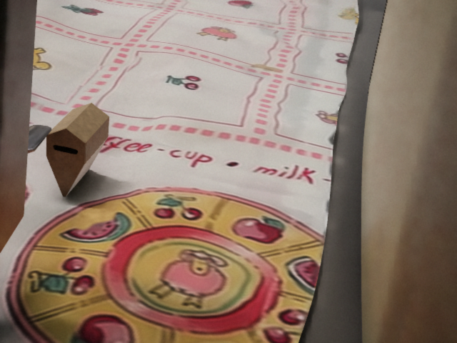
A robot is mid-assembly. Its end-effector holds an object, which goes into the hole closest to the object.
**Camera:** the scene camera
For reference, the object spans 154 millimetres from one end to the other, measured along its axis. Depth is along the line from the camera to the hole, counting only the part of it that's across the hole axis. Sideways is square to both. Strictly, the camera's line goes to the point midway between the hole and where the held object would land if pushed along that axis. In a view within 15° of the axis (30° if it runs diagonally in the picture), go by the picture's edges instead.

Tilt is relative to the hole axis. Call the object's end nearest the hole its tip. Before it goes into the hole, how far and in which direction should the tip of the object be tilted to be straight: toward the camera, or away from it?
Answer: 9° toward the camera
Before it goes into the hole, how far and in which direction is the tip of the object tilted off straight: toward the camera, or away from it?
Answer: 9° away from the camera
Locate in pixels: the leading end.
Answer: (43, 125)
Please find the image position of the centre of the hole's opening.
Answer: (65, 149)
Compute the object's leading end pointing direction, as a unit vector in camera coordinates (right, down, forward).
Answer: [0.06, -0.39, 0.92]
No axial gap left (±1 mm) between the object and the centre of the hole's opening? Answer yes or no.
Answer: yes
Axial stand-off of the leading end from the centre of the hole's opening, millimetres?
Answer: 1 mm
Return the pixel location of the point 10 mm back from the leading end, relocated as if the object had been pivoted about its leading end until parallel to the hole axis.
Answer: (29, 138)
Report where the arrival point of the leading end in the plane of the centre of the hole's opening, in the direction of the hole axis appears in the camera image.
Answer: (44, 124)
